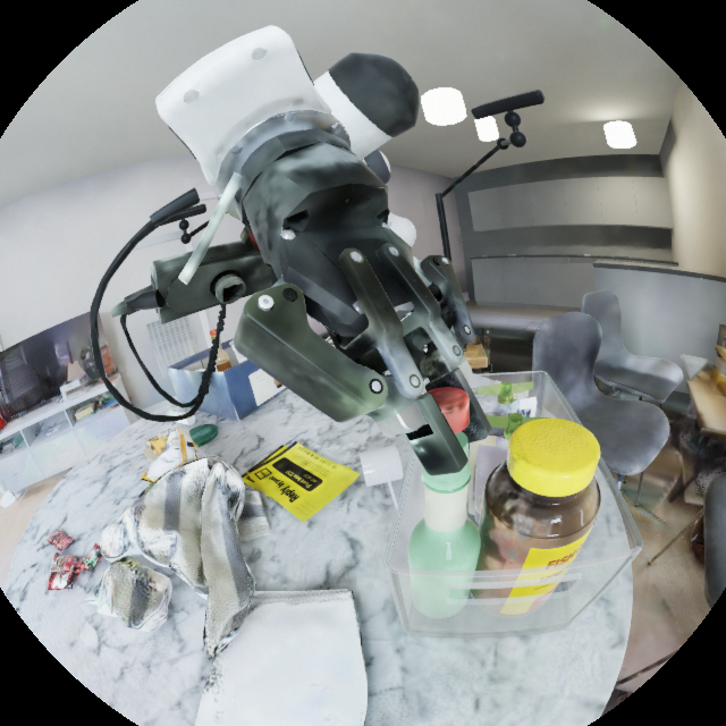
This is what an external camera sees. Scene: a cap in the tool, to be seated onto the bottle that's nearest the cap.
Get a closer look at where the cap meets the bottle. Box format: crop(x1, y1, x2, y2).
crop(390, 370, 510, 490)
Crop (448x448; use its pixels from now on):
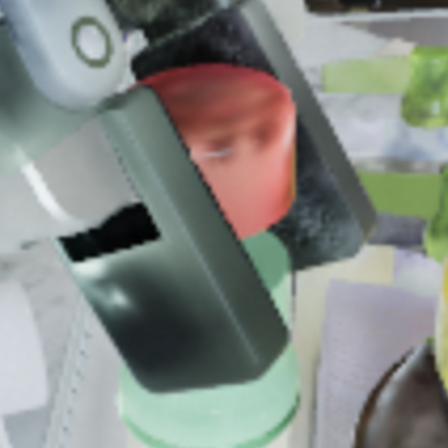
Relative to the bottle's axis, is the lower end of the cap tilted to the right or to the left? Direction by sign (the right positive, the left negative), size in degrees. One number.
2.1
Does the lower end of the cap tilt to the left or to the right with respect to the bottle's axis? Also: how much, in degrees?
Right, 2.1 degrees
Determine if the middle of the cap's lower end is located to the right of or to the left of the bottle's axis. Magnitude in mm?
0.0 mm
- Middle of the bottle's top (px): (208, 261)
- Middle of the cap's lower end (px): (205, 194)
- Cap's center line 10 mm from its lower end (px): (200, 124)
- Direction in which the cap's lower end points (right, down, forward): [0.19, 0.94, 0.29]
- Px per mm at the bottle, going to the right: 7.6
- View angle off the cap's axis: 59.1 degrees
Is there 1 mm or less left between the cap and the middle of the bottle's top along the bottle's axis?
No
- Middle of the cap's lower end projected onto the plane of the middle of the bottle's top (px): (207, 260)
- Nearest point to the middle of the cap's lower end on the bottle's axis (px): (206, 195)
